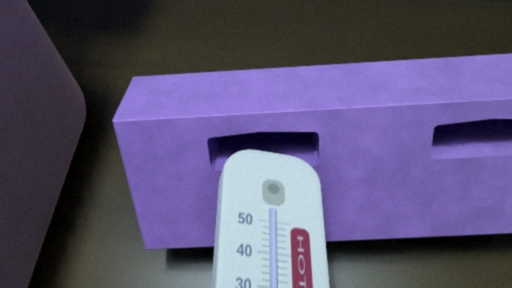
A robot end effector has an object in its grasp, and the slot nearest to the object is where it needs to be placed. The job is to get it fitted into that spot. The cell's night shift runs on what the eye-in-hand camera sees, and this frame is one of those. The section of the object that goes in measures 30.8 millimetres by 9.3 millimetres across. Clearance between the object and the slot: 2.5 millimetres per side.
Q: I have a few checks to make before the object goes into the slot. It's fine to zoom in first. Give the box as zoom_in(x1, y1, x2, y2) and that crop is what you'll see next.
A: zoom_in(170, 88, 370, 288)
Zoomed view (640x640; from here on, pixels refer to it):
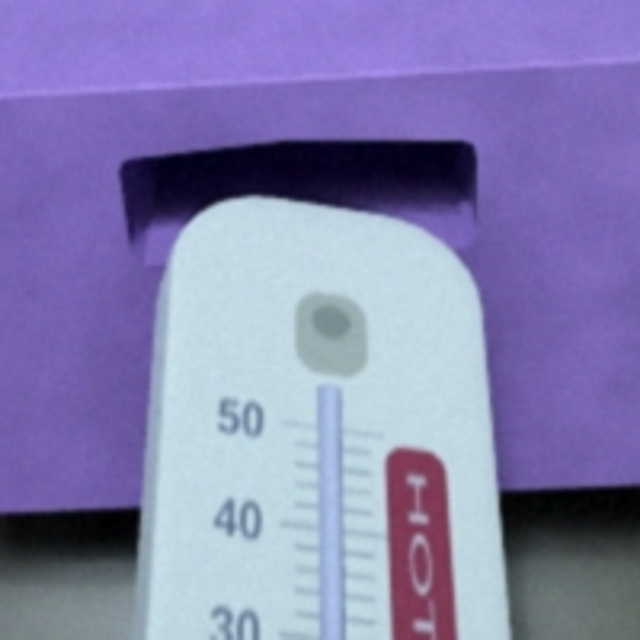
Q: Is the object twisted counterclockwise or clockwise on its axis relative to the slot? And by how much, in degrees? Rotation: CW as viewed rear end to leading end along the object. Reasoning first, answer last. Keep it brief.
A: Across its leading end, its midline runs from (215, 212) to (419, 244)
Matched to the slot, that would run from (214, 233) to (423, 224)
So it's rolled about 17° clockwise
Answer: 17° clockwise
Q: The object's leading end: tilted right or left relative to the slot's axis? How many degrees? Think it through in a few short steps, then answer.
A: Leading end at (318, 228)
30 mm back along its center line: (321, 489)
If it were straight, that would be at (322, 428)
The difference has a component of 1.2 px left
At about 11.49 px/mm, that's 1.2 / 11.49 = 0.1 mm
Its rear end leans asin(0.1 / 30) = 0° that way
Answer: 0°
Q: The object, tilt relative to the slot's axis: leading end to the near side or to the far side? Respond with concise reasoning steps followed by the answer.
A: If it were straight, the object would be seen about 35° from end-on
It's seen about 50° from end-on
Its rear end leans 50 - 35 = 15° to the far side, so its leading end points to the near side
Answer: Near side
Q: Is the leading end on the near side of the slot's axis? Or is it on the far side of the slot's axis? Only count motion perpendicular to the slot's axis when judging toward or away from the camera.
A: Far side
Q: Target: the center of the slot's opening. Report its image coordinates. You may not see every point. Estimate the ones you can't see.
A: (299, 199)
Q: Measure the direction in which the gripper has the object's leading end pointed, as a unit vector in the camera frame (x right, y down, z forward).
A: [0.01, -0.75, 0.66]
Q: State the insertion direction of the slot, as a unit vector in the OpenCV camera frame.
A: [0.01, -0.54, 0.84]
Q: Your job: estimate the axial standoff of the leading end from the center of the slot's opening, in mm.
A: 2.9
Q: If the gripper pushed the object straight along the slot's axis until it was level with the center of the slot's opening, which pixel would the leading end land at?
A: (318, 212)
